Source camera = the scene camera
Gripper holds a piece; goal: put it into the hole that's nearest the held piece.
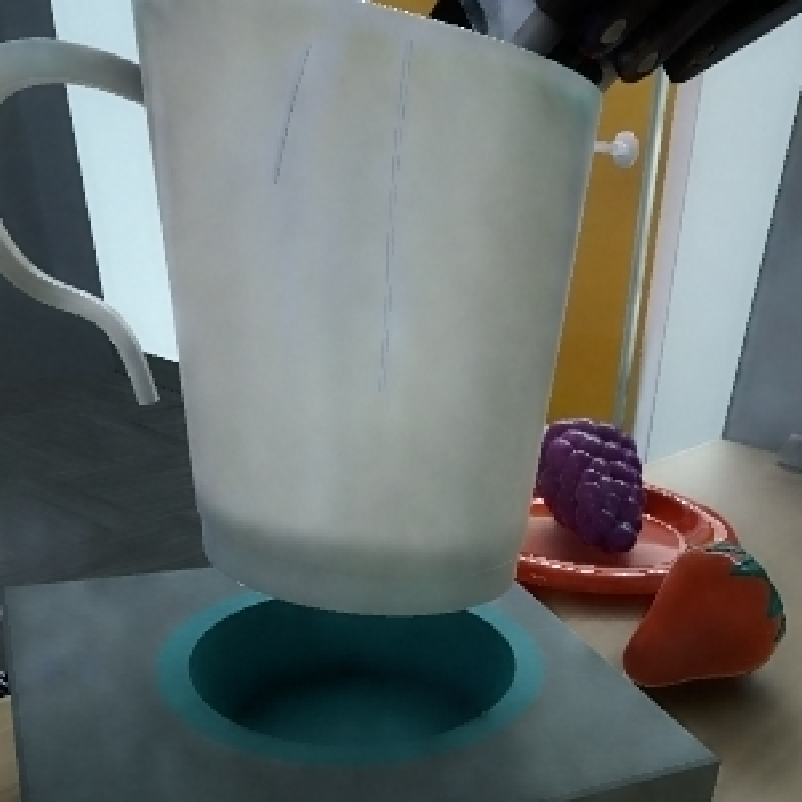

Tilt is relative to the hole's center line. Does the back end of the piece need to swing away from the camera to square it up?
No
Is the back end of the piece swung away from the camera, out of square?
Yes
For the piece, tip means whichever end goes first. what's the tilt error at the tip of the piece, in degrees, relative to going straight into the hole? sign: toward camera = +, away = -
+3°
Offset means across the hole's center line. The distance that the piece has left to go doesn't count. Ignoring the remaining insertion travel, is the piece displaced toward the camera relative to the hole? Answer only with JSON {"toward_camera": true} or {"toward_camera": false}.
{"toward_camera": false}
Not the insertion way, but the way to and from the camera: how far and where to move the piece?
8.6 mm closer to the camera
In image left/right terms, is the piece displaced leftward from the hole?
No
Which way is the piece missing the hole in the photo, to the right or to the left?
It's missing it to the right.
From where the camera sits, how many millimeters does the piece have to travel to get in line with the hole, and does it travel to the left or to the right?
2.3 mm, to the left
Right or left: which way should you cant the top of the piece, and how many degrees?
Left, 4 degrees
